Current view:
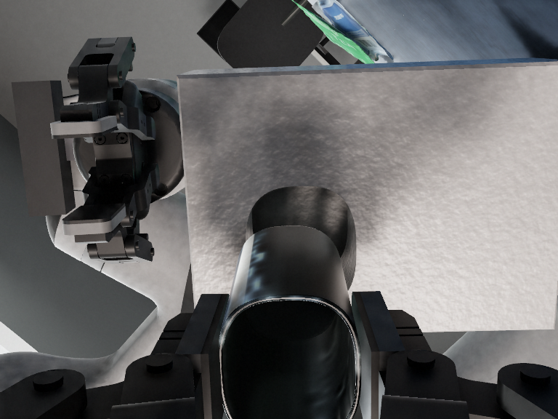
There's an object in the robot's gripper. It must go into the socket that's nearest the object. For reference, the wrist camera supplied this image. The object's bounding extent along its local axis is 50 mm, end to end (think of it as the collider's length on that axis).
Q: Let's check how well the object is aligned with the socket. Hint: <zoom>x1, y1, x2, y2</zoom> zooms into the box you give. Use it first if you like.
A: <zoom>140, 90, 460, 410</zoom>
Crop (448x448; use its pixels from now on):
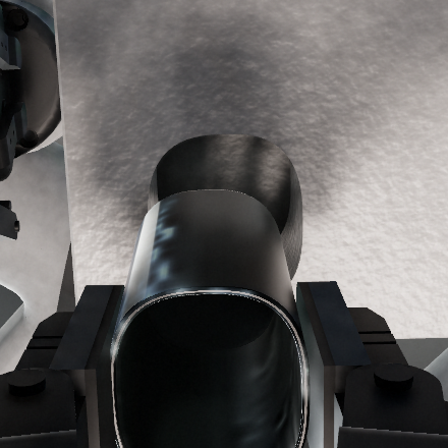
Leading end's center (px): (209, 271)
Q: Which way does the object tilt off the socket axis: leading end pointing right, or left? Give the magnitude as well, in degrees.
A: 0°
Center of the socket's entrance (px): (225, 223)
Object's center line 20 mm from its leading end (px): (209, 313)
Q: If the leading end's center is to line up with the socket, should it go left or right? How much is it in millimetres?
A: 3.5 mm right
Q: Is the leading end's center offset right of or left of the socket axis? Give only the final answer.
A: Left
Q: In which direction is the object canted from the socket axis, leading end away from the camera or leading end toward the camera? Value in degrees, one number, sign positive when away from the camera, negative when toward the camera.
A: -1
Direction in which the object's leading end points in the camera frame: [0.02, -0.28, 0.96]
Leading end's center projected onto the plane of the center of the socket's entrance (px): (209, 267)
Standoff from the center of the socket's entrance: 2.2 mm
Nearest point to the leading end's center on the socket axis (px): (225, 226)
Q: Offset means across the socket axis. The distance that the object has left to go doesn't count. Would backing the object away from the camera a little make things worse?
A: Yes
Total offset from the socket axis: 10.5 mm
